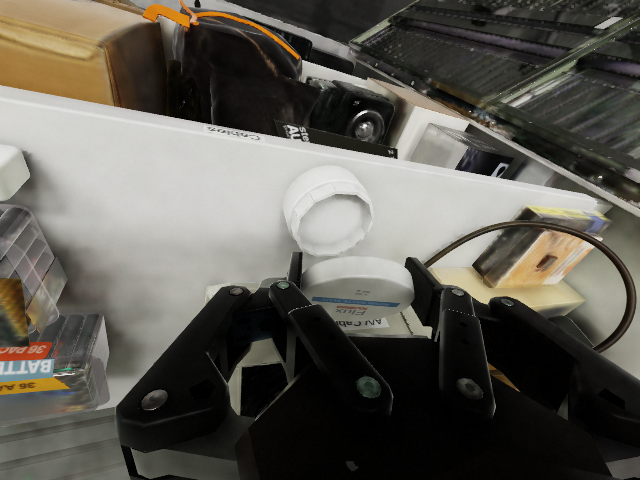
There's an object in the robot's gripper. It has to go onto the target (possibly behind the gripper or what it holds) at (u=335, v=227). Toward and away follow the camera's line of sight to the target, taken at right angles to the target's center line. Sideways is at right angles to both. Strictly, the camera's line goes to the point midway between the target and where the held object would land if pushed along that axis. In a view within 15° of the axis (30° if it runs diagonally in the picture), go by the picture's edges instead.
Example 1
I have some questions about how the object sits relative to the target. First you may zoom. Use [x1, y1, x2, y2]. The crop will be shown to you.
[280, 140, 530, 390]
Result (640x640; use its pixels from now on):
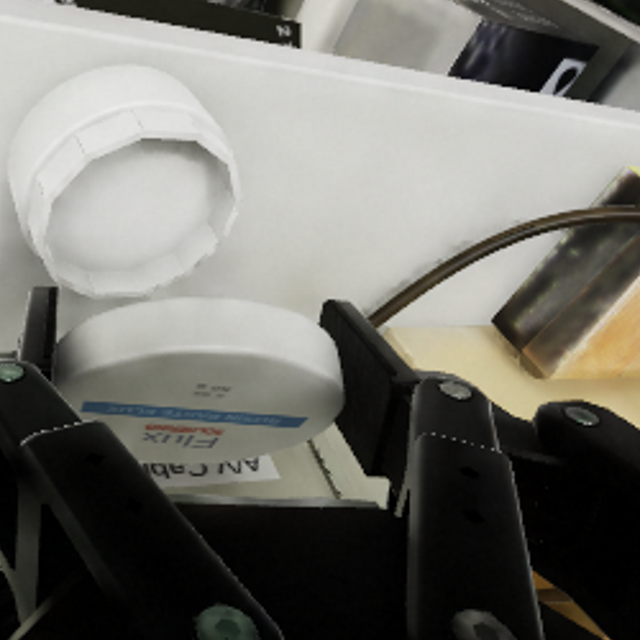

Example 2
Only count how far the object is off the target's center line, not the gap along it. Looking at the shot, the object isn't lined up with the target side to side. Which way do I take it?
Right

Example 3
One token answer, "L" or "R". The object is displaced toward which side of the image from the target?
L

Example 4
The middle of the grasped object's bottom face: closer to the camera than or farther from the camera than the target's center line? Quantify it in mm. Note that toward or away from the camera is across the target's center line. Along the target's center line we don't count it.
Farther, 4.6 mm

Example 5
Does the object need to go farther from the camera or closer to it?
Closer to the camera, by 4.6 mm.

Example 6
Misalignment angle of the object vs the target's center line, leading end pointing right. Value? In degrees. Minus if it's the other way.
20

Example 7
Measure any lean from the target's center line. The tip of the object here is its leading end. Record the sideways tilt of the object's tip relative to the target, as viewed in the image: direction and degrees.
Right, 20°

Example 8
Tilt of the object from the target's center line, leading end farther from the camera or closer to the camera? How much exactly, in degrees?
Closer, 5 deg

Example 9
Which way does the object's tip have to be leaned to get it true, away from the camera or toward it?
Away
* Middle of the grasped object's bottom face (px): (189, 365)
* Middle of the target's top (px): (142, 222)
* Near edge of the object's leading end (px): (147, 296)
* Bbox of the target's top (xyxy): [37, 130, 242, 299]
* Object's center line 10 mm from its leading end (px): (192, 407)
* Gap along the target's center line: 43.1 mm
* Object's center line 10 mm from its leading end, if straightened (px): (206, 401)
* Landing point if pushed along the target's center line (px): (130, 241)
